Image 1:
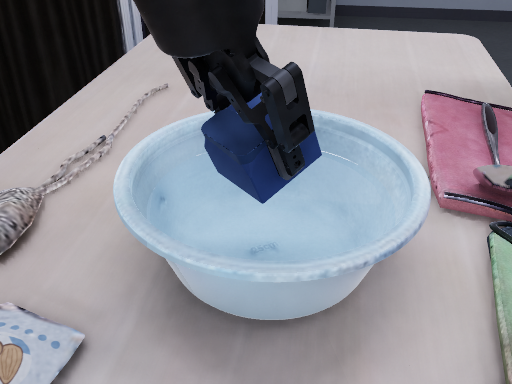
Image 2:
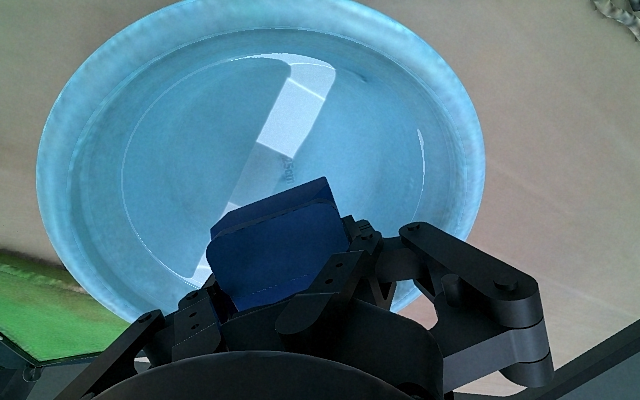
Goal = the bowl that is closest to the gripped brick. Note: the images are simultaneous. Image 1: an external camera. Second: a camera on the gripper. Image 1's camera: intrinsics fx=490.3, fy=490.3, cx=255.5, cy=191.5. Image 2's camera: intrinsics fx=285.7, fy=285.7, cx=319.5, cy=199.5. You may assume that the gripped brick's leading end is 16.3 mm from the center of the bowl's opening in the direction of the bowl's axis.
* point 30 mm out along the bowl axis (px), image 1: [271, 150]

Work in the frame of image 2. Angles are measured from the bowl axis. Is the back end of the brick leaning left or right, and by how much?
Left, 6°

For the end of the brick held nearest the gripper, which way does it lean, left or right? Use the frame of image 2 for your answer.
left
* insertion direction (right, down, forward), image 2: [-0.17, -0.55, 0.82]
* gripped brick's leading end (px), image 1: [268, 163]

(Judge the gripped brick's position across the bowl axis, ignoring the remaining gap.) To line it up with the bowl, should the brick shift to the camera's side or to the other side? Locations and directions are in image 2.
the other side

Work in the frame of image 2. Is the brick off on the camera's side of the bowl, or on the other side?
the camera's side
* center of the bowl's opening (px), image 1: [270, 181]

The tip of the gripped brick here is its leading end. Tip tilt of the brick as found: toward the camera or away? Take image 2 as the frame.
As found, the tip is tilted 22° away from the camera.
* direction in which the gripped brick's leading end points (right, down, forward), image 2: [-0.04, -0.22, 0.98]

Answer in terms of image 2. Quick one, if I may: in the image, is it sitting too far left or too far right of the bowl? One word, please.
right

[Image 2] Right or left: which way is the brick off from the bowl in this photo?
It's off to the right.
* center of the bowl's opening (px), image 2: [288, 228]
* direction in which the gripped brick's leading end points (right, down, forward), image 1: [0.30, 0.64, 0.71]
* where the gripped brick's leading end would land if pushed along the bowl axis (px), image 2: [291, 226]
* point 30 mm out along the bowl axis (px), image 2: [292, 261]
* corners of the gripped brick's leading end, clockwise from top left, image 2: [223, 211], [325, 175], [359, 272], [265, 304]
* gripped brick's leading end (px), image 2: [293, 242]
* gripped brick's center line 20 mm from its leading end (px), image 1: [261, 147]
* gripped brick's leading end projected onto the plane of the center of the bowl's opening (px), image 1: [268, 180]
